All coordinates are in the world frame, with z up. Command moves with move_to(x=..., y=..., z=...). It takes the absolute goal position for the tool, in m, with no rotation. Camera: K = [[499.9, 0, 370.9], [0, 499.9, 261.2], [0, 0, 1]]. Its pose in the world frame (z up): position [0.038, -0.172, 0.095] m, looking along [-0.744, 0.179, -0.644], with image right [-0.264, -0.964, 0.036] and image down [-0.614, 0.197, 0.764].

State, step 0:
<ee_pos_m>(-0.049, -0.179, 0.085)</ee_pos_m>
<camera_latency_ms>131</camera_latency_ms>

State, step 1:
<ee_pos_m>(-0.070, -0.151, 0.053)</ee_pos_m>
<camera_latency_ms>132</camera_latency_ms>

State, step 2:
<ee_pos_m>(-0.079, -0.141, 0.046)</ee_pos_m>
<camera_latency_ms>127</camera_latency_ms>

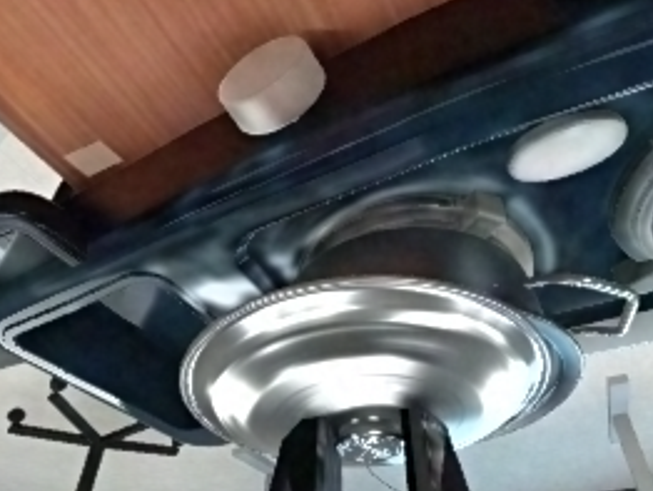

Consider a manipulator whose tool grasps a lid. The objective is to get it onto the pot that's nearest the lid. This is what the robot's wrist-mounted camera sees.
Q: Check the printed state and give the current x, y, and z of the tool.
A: (-0.079, -0.141, 0.046)
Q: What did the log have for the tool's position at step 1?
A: (-0.070, -0.151, 0.053)
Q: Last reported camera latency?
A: 127 ms
